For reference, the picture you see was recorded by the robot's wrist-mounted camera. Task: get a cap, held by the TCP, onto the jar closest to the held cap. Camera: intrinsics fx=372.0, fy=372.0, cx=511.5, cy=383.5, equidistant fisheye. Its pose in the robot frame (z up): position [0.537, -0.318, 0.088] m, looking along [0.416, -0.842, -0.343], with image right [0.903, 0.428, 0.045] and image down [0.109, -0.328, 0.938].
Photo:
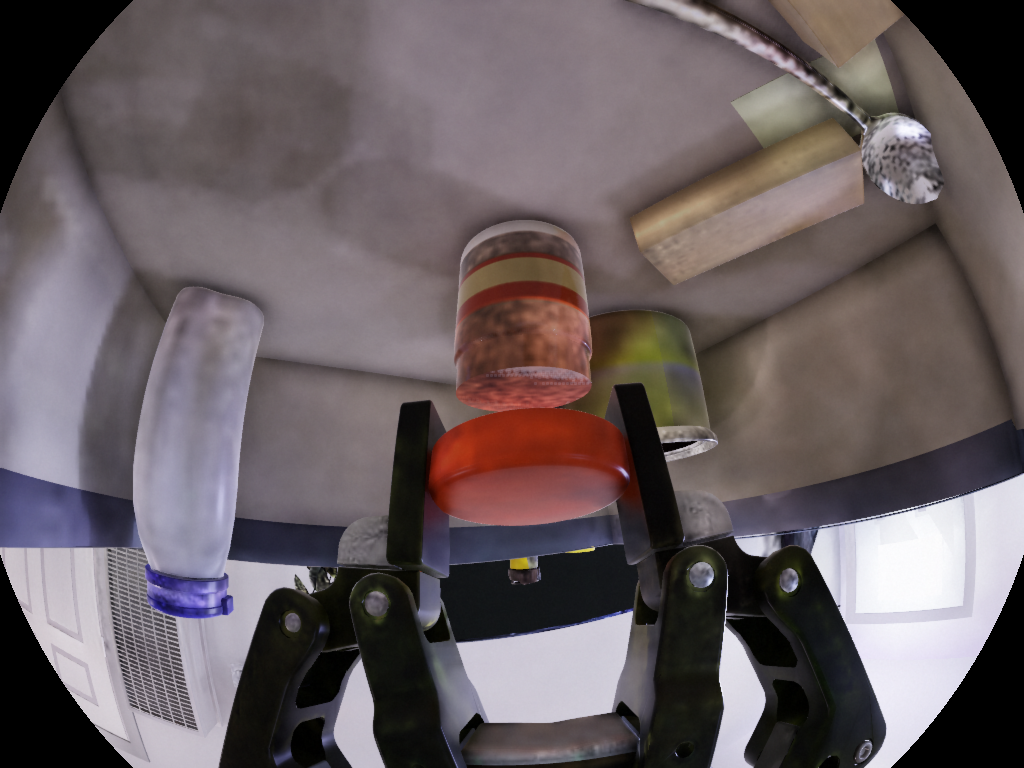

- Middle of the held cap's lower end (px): (528, 458)
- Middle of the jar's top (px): (523, 393)
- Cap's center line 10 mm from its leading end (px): (531, 500)
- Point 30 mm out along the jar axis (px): (529, 497)
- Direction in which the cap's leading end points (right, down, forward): [-0.04, -0.81, 0.59]
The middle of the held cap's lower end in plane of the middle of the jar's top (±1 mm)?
No
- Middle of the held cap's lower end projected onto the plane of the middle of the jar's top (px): (522, 366)
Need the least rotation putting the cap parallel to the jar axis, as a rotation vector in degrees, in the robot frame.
[15, 7, 0]
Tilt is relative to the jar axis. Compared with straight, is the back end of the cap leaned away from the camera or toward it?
Toward the camera
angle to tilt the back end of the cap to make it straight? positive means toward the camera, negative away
-16°
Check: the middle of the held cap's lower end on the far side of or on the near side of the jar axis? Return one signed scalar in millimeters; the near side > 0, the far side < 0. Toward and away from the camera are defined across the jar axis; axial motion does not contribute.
20
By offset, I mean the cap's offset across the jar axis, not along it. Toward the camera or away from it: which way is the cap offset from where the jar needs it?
Toward
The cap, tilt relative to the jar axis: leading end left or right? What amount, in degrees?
Left, 1°
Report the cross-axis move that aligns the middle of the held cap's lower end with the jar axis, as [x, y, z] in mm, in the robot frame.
[9.2, -17.6, 0.0]
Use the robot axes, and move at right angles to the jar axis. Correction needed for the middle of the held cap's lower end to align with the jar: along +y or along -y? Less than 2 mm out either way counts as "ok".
-y
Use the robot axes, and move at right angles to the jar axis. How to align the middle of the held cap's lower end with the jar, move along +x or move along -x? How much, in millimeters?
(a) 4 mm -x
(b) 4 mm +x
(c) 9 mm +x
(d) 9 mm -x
c
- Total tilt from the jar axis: 16°
